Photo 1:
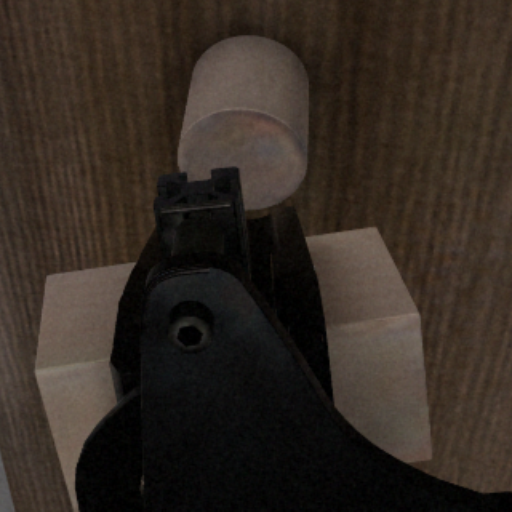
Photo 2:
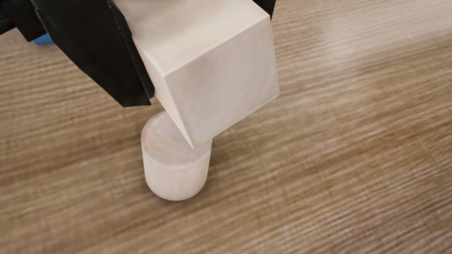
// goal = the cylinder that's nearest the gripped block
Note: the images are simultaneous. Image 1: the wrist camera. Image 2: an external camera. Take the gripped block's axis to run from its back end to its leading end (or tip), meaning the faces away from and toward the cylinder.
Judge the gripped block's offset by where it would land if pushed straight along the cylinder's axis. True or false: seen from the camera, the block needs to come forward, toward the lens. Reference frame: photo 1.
True
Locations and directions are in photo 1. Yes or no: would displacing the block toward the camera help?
Yes
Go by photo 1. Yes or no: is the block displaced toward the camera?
No
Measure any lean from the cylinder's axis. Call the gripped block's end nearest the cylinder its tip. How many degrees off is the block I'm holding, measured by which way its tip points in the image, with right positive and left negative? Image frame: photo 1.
-8°
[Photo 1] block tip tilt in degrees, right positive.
-8
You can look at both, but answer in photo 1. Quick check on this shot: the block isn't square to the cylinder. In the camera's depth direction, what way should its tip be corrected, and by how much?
Toward the camera, 14°
